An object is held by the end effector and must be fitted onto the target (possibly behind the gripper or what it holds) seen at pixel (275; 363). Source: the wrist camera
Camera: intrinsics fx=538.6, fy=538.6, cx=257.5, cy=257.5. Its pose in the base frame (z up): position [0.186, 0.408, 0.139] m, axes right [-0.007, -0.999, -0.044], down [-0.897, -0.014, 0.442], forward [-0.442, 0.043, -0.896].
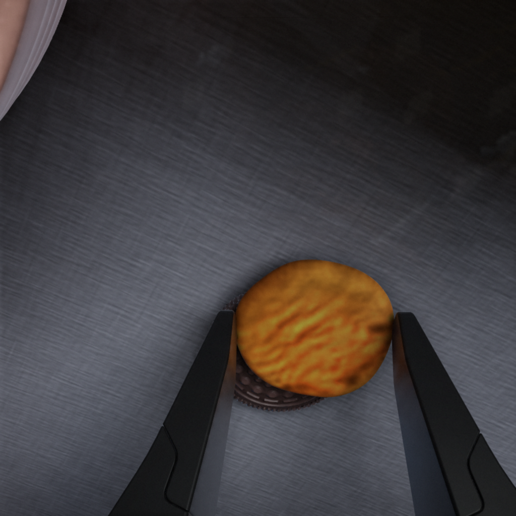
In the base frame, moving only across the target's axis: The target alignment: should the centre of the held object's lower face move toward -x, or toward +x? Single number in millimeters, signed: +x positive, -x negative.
-14
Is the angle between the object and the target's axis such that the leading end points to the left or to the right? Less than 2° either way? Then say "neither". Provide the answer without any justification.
neither
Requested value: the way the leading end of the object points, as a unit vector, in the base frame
[-0.01, -0.02, -1.00]
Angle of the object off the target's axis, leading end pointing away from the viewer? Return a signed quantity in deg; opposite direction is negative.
0
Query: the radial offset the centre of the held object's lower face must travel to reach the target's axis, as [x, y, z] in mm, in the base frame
[-14.1, 10.6, 0.0]
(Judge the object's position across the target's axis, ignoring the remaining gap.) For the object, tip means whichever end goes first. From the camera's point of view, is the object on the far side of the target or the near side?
The near side
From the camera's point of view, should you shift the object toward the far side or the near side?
The far side
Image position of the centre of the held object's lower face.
x=313, y=326
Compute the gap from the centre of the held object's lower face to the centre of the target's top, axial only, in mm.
1
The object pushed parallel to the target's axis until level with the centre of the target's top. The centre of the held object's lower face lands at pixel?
x=313, y=324
